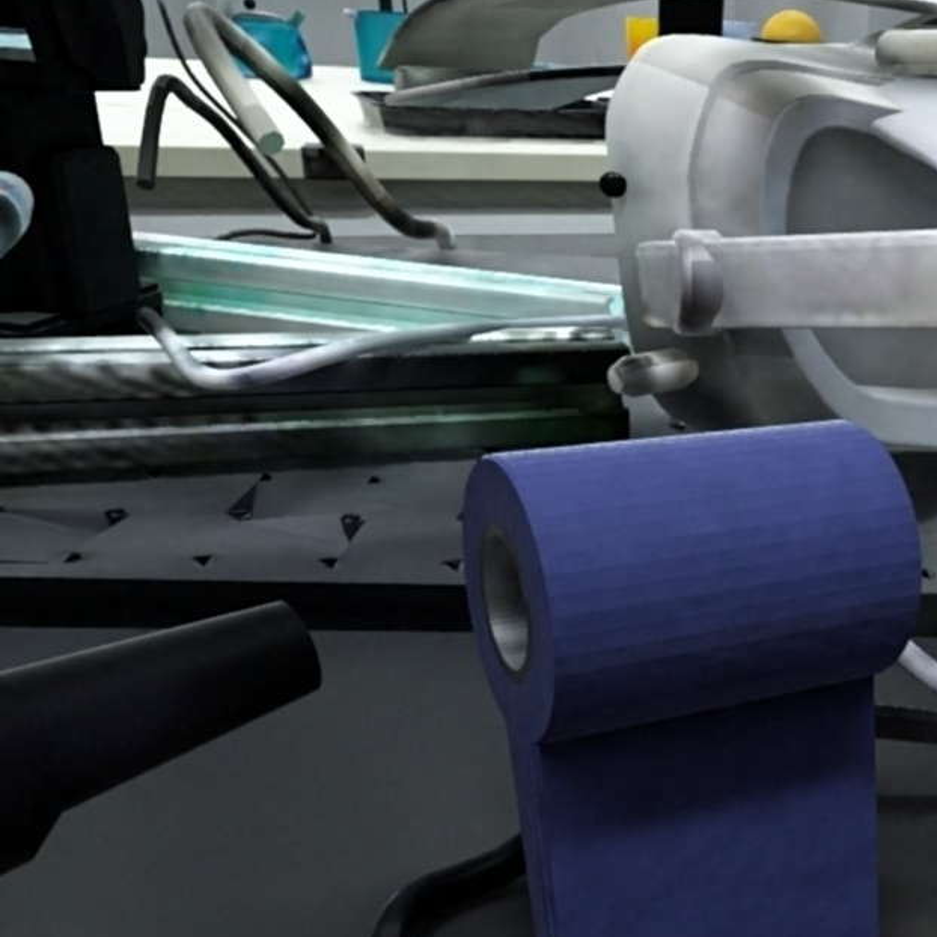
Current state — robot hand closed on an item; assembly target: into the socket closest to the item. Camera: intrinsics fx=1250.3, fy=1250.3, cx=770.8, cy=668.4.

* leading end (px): (298,646)
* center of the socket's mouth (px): (504,602)
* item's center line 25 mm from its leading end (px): (44,742)
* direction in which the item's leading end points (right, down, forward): [0.72, -0.37, 0.59]
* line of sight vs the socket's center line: 74°
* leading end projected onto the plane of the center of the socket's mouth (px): (513,612)
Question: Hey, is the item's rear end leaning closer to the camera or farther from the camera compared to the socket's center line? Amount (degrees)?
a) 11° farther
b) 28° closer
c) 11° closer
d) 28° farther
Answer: c
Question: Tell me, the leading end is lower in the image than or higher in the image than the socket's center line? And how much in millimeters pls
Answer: lower, 1.2 mm
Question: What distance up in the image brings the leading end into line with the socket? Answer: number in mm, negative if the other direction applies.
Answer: 1.2
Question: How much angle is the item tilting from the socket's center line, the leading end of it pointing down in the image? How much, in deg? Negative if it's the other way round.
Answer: -12
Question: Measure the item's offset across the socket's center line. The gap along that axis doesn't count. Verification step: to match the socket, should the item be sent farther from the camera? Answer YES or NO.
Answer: YES
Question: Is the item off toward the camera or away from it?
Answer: toward
